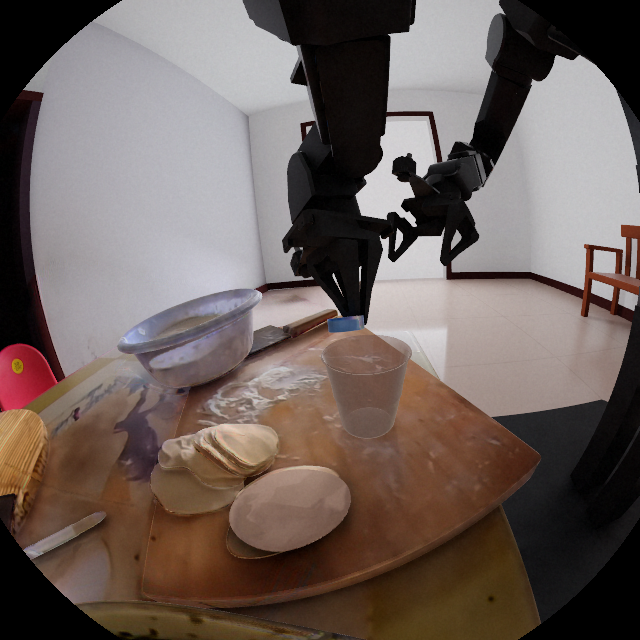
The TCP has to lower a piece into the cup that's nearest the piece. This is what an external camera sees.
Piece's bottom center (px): [346, 330]
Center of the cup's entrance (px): [366, 351]
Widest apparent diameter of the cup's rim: 89 px
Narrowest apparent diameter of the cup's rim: 38 px
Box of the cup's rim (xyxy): [321, 335, 410, 373]
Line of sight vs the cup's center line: 65°
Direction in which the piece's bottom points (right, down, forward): [0.11, 0.99, 0.00]
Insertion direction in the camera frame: [0.11, 0.95, 0.29]
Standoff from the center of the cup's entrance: 7 mm
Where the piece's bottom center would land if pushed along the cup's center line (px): [347, 337]

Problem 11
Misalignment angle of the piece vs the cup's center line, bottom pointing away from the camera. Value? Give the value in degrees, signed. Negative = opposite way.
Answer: -17

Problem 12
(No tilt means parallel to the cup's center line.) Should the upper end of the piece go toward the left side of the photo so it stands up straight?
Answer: No

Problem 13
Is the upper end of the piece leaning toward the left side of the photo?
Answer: Yes

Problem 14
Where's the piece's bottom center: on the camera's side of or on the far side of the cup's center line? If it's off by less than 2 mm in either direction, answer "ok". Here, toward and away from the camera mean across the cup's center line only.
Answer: Far side
